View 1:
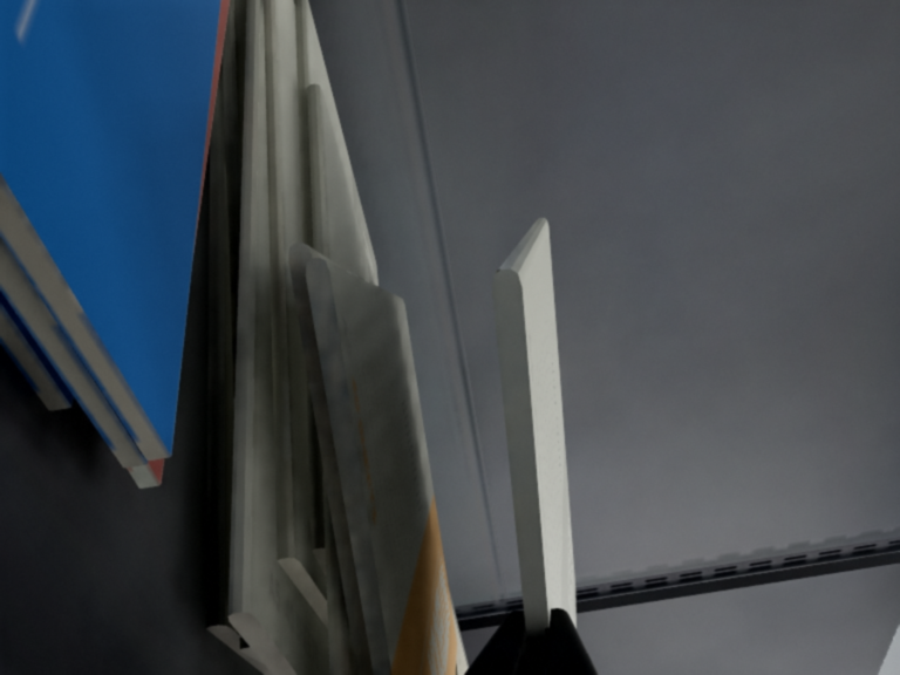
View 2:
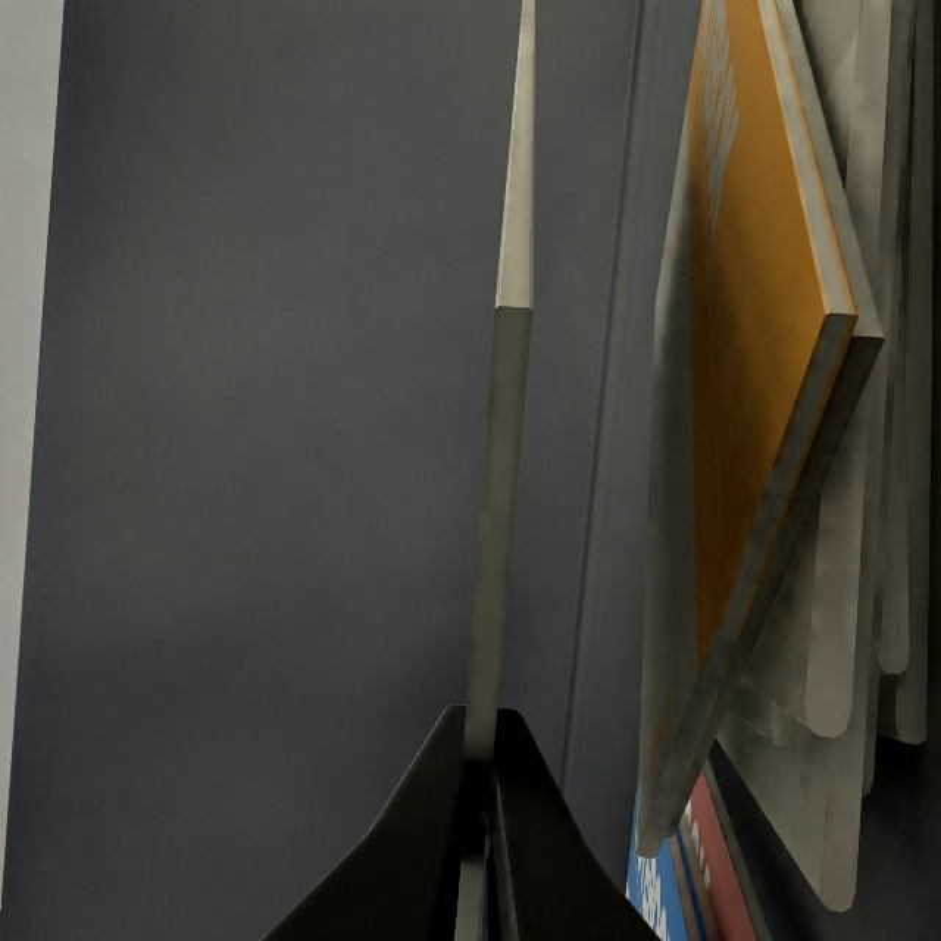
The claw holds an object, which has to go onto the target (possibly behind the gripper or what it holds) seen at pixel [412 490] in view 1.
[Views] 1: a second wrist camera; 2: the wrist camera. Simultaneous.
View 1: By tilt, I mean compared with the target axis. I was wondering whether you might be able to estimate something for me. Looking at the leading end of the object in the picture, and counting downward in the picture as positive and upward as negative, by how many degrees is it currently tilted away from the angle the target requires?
-5.3°
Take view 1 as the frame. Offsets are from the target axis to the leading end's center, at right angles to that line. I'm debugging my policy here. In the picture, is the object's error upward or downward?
Downward
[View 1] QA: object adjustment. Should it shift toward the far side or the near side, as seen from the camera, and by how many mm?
Far side, 24 mm
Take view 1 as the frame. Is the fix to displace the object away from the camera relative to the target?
Yes
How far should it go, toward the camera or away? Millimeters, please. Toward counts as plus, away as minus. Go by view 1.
-24 mm
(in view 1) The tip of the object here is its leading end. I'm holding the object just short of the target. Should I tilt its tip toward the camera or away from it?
Toward the camera.
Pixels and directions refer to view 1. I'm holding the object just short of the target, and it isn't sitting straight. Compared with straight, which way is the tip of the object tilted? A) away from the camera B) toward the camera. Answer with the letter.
A
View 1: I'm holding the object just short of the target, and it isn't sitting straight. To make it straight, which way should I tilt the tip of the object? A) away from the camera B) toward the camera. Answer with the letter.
B
